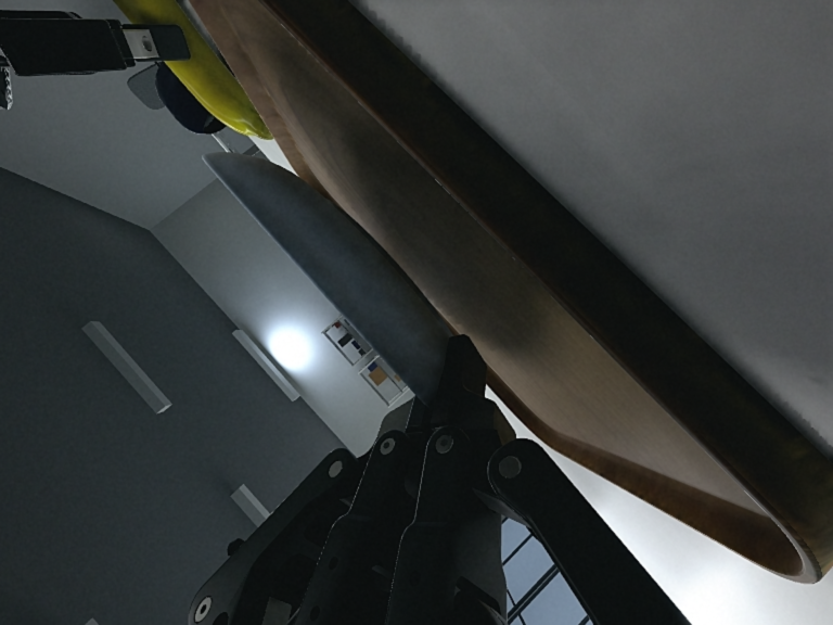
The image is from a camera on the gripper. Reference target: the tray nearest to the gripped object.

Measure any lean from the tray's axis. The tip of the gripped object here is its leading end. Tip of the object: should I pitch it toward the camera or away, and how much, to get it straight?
Toward, 2°
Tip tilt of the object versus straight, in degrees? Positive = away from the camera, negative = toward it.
+2°
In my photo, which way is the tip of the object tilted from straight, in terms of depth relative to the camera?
Away from the camera
